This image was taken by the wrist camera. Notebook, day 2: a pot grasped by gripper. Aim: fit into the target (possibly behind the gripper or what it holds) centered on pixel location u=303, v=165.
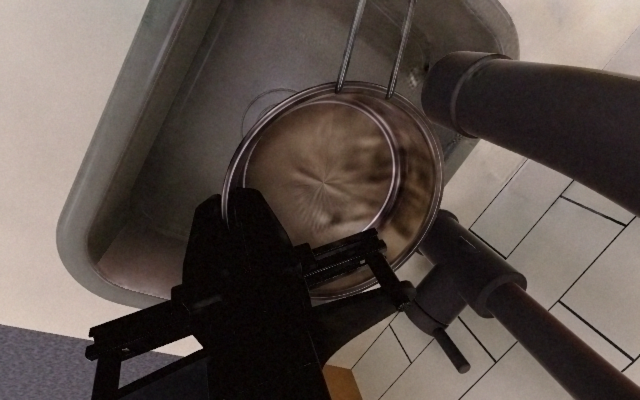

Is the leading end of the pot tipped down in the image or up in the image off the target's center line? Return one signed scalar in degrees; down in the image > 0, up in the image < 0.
3
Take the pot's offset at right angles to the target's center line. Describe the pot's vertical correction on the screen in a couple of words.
Move it up
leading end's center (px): (322, 182)
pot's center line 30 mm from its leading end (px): (345, 206)
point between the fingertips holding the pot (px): (231, 209)
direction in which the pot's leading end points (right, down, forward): [-0.31, -0.39, 0.87]
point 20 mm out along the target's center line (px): (312, 180)
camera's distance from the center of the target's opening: 17.5 cm
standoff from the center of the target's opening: 17.5 mm
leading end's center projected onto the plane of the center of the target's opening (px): (314, 169)
